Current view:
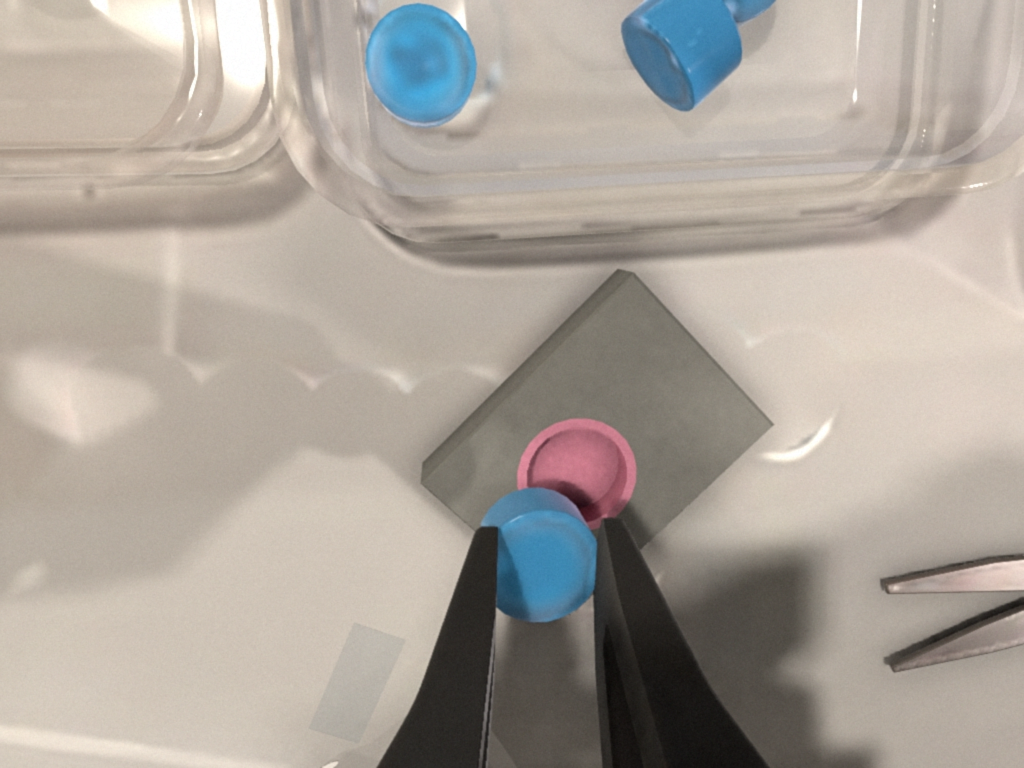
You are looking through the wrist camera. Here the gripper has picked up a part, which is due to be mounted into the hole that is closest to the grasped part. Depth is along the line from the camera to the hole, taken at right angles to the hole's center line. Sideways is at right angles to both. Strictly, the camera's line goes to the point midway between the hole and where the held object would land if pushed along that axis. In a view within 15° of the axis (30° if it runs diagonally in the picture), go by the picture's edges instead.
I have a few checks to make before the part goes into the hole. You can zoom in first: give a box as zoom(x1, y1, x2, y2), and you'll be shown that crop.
zoom(310, 300, 700, 690)
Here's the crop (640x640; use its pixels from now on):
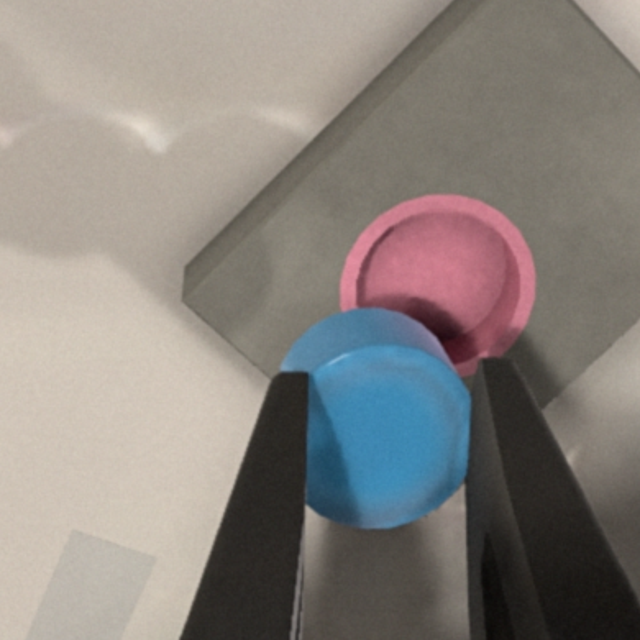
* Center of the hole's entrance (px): (438, 290)
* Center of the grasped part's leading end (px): (363, 389)
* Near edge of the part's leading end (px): (331, 312)
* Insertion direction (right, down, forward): [-0.10, -0.22, 0.97]
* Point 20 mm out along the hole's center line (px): (475, 358)
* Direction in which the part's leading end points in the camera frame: [-0.11, -0.21, 0.97]

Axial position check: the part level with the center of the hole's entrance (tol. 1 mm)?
No
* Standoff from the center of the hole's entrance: 15 mm
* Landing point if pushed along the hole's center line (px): (348, 334)
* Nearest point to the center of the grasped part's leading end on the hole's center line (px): (465, 339)

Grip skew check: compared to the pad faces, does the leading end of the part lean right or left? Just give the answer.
Left

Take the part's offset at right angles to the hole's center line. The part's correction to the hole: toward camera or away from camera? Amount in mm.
Toward camera, 1 mm.

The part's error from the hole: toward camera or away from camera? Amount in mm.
Away from camera, 1 mm.
